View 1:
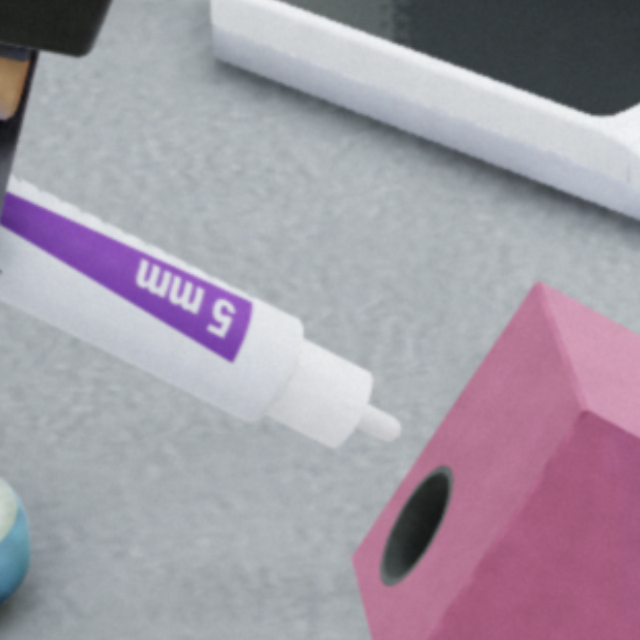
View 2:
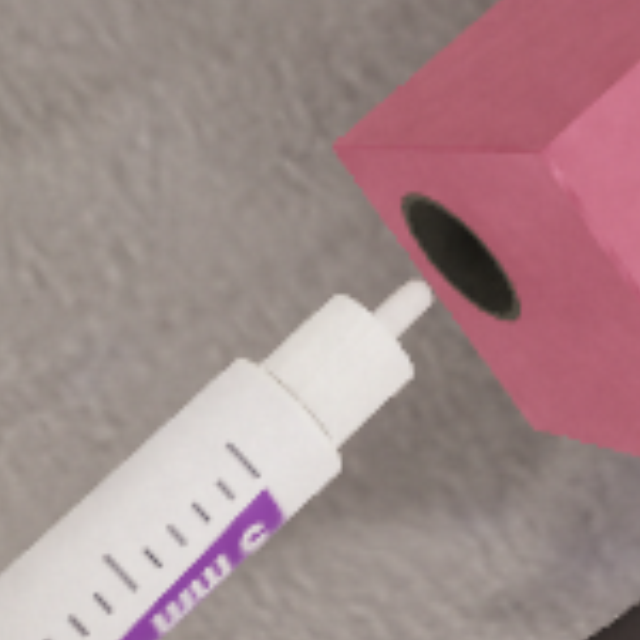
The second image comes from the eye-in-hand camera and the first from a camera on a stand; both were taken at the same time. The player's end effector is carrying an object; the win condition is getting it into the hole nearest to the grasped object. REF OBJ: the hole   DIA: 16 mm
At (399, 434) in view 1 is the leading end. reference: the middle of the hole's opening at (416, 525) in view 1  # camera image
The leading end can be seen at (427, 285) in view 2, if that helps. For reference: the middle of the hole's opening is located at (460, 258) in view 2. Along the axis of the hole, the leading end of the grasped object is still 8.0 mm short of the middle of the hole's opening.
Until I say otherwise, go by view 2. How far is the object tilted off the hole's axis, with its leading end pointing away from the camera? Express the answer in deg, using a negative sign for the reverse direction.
-1
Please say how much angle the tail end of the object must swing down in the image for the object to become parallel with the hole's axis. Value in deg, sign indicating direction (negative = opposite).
-1
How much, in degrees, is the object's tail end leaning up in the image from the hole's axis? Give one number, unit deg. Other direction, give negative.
-1
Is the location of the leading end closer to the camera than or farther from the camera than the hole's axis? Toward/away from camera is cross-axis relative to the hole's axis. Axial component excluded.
closer
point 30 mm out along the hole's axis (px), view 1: (226, 426)
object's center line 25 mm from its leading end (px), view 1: (239, 354)
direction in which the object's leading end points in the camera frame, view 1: [0.84, 0.42, 0.33]
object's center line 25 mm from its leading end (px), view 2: (250, 450)
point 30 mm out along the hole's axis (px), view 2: (257, 441)
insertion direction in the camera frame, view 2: [0.71, -0.62, 0.33]
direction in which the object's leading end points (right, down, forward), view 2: [0.70, -0.64, 0.31]
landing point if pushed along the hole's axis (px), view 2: (481, 236)
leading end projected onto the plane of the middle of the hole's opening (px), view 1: (449, 460)
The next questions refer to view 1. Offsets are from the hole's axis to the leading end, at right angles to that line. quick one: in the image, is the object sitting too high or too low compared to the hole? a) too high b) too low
a
